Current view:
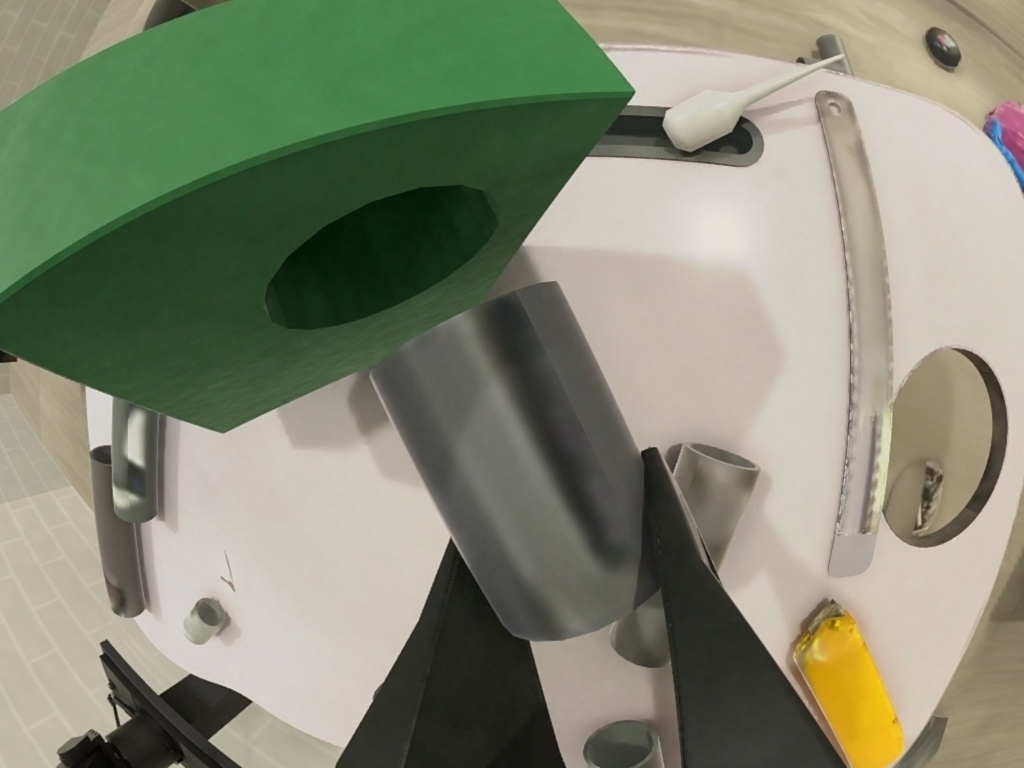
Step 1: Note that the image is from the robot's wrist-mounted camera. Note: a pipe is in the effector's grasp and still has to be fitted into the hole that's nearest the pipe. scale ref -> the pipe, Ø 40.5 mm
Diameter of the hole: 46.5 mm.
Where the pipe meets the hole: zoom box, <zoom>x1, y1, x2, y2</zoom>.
<zoom>170, 80, 760, 670</zoom>
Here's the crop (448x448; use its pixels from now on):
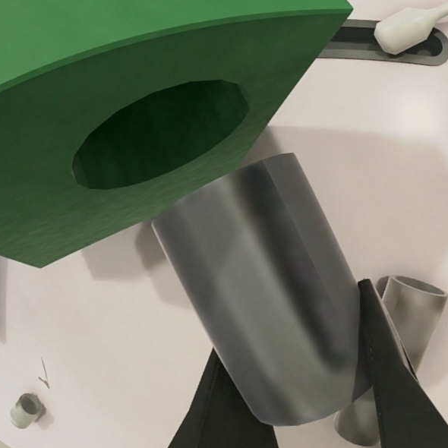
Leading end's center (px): (224, 190)
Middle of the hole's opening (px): (164, 142)
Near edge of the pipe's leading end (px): (222, 176)
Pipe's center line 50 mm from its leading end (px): (307, 358)
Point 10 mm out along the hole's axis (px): (180, 177)
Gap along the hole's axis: 15.8 mm
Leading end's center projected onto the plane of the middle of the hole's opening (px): (198, 139)
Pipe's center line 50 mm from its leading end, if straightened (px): (309, 361)
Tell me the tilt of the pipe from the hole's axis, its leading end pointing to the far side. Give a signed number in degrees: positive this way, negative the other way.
-3
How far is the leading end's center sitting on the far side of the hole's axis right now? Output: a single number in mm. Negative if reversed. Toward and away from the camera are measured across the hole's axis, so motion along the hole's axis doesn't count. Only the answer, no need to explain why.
+8.4
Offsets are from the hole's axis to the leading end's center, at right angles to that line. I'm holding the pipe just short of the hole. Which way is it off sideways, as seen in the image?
Right.
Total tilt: 3°
